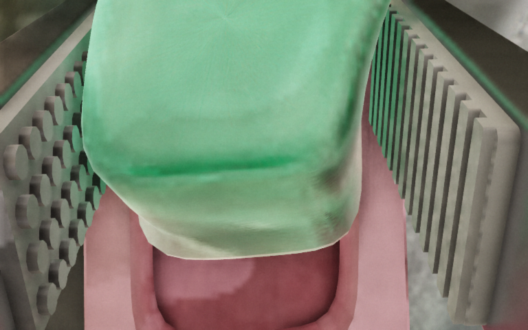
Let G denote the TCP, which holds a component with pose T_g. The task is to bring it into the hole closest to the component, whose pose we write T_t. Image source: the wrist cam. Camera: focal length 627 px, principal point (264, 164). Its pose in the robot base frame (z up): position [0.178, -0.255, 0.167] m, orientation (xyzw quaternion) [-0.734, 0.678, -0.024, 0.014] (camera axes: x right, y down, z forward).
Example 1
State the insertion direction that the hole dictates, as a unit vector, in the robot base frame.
[0.00, 0.00, -1.00]
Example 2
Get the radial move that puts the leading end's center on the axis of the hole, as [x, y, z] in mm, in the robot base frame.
[-18.2, -0.5, 0.0]
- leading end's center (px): (250, 130)
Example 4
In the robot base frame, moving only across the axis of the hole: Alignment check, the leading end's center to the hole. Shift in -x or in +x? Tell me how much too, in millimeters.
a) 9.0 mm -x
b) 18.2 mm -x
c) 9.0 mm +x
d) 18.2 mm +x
b
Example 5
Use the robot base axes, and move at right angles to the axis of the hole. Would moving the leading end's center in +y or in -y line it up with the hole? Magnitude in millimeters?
0.5 mm -y
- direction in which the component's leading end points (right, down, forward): [-0.01, 0.27, 0.96]
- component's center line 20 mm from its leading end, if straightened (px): (249, 116)
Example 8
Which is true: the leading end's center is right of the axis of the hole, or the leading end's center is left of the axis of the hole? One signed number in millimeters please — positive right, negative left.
+0.9
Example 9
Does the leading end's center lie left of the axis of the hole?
no
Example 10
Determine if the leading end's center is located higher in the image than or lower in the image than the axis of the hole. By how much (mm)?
18.1 mm higher
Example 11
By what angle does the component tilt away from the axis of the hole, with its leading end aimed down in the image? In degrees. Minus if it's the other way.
+13
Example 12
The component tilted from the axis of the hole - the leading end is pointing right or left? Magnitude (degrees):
1° right
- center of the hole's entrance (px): (245, 228)
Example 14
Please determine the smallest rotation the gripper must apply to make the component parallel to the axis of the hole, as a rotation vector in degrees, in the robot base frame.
[2, -13, 0]
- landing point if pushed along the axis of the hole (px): (250, 134)
